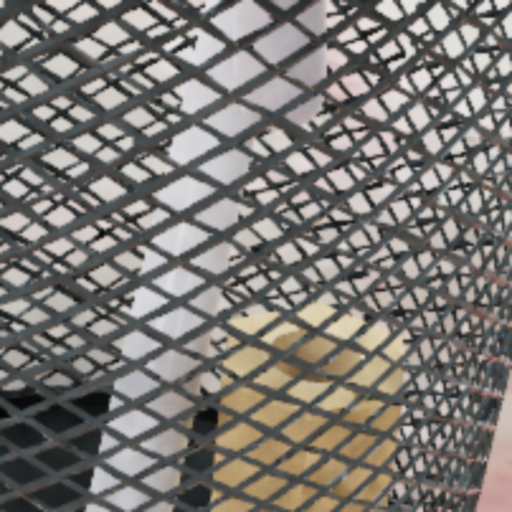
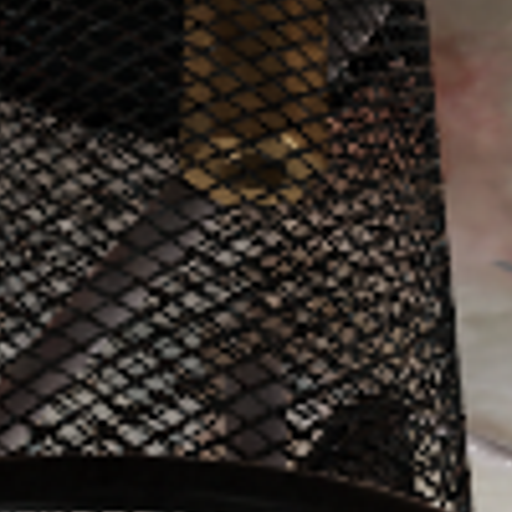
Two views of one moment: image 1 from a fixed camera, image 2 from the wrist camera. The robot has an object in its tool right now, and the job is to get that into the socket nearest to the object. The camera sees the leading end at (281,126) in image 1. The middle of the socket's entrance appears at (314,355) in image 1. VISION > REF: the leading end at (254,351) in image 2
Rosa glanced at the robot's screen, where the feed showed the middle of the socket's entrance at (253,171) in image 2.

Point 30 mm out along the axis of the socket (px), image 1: (351,42)
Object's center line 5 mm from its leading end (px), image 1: (280,70)
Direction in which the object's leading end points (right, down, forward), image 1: [0.01, 0.78, 0.62]
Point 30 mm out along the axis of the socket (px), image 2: (250,397)
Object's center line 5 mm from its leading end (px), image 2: (254,391)
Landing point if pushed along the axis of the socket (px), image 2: (256,192)
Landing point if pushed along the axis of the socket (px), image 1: (259,350)
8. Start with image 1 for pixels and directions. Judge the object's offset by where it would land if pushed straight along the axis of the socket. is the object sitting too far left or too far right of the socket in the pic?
too far left
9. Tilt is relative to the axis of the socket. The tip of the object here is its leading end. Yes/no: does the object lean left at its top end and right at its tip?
yes
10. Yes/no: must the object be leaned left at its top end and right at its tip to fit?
no
